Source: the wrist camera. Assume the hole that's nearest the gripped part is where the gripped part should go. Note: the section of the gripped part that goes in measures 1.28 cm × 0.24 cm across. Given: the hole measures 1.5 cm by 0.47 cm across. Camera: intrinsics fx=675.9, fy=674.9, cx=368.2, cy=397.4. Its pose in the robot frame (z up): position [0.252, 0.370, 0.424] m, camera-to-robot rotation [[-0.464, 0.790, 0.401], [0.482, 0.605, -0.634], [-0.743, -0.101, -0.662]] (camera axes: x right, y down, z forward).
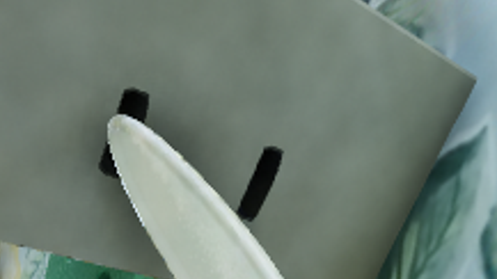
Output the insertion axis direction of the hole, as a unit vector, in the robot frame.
[0.00, -1.00, 0.00]

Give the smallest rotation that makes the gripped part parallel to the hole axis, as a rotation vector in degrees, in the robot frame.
[15, 0, 11]

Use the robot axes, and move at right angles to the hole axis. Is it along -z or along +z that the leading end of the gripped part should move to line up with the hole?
-z

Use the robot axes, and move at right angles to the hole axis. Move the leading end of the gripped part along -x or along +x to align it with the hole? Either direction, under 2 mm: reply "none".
+x

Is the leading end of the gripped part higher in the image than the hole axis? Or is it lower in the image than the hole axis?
Higher

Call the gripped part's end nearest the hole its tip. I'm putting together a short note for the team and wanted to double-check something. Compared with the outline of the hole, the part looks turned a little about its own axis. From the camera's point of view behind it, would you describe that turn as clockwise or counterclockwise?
Clockwise

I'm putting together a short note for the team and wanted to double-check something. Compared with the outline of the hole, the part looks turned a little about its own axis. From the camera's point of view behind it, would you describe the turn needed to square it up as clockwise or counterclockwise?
Counterclockwise

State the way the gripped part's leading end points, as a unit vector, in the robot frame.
[-0.19, -0.95, 0.26]

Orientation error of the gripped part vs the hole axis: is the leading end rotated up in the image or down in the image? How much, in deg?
Up, 17°

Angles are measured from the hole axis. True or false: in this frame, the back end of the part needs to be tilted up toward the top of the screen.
True

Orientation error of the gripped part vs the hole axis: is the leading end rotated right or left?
Left

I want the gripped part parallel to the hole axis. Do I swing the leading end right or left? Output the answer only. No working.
Right

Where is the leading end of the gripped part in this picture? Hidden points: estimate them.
(112, 120)

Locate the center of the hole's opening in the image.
(125, 134)

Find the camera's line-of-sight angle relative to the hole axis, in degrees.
23°

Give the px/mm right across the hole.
5.7

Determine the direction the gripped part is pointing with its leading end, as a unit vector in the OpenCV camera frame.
[-0.56, -0.75, 0.35]

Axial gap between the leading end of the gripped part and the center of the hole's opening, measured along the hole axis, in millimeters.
4.4 mm

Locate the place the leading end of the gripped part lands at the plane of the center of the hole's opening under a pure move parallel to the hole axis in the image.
(106, 111)

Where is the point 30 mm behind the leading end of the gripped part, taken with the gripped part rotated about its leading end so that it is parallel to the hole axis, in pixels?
(164, 194)

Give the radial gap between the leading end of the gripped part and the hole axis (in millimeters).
4.8 mm
